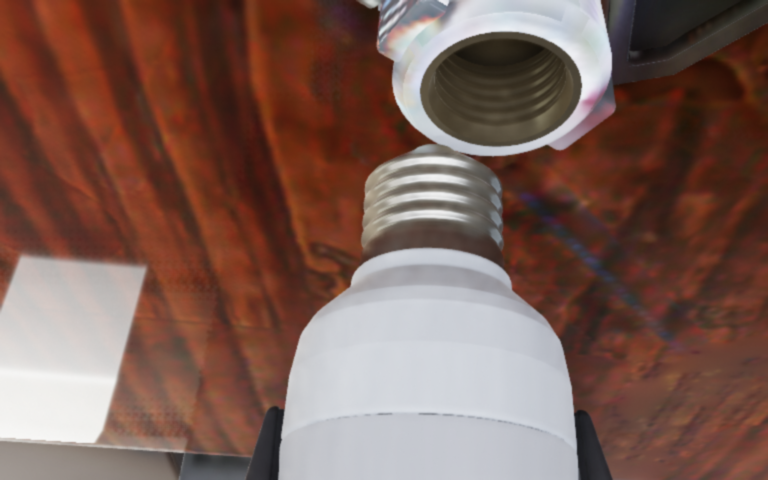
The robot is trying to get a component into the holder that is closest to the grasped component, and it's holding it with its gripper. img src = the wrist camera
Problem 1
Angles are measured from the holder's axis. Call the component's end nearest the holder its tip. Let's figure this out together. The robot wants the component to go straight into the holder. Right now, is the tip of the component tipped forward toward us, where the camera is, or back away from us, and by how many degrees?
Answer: Forward toward us, 7 degrees.

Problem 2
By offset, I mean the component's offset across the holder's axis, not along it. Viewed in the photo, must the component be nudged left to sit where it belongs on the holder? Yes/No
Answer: No

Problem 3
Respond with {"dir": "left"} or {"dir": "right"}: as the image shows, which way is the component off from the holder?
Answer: {"dir": "left"}
